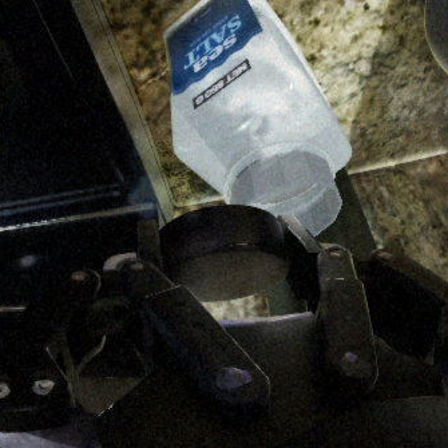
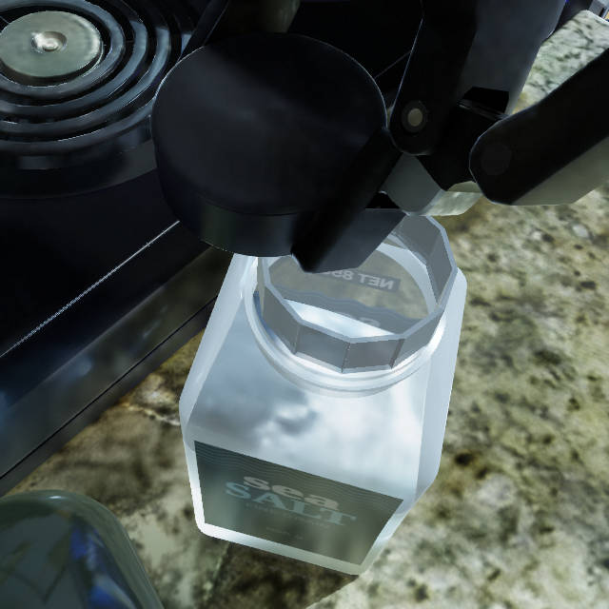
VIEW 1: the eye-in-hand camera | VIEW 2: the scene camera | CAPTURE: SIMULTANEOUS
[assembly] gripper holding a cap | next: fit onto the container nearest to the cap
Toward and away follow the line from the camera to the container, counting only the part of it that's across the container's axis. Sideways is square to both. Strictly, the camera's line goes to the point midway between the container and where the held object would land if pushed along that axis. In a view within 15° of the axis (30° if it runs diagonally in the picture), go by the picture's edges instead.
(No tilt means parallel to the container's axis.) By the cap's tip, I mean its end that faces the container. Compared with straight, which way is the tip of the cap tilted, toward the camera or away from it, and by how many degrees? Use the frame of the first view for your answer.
Toward the camera, 4°
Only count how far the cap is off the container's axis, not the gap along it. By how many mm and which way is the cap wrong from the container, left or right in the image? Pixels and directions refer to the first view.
32.1 mm left
